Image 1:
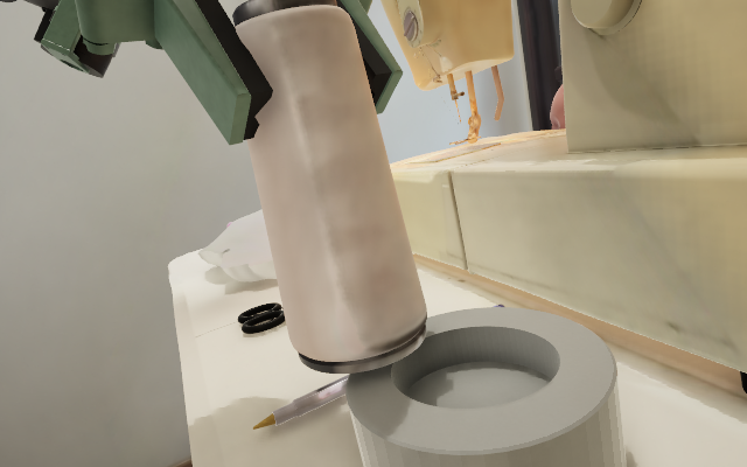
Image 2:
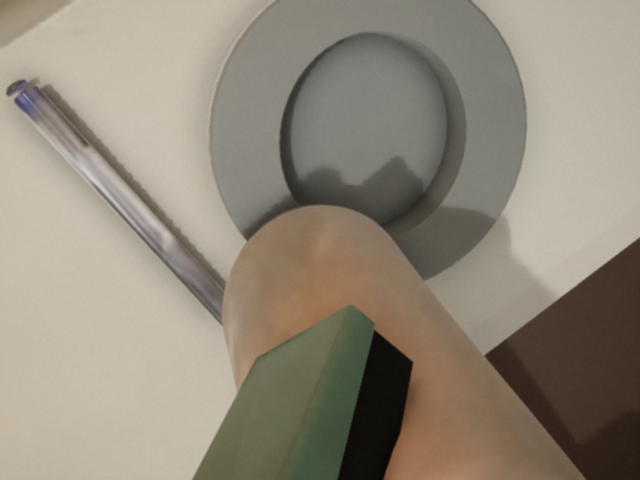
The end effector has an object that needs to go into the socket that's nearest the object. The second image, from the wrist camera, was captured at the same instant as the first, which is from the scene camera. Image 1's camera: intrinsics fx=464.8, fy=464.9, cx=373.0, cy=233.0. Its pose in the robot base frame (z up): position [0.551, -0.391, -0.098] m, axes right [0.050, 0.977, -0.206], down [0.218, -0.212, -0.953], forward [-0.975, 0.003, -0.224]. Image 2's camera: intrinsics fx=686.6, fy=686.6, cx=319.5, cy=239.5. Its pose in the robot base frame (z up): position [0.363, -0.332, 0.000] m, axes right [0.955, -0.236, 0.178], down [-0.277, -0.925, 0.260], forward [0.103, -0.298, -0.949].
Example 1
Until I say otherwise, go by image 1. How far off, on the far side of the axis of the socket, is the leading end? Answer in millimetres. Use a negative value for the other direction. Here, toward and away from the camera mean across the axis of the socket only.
26.4
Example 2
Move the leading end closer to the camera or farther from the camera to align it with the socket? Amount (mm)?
closer, 26.4 mm
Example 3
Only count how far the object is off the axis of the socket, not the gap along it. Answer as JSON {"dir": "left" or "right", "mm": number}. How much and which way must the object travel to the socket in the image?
{"dir": "right", "mm": 38.5}
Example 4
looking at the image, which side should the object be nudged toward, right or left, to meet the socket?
right
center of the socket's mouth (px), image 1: (471, 361)
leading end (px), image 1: (362, 341)
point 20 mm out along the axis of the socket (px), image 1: (462, 308)
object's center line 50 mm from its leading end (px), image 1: (335, 223)
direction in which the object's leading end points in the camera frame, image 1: [0.20, 0.95, 0.22]
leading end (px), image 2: (312, 295)
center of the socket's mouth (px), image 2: (374, 140)
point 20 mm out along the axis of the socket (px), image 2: (395, 150)
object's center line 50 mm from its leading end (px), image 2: (351, 373)
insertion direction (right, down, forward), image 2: [-0.18, -0.26, 0.95]
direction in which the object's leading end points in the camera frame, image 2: [-0.18, -0.26, 0.95]
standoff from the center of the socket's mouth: 2.8 mm
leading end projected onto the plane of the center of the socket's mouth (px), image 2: (311, 292)
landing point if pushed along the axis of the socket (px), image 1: (364, 347)
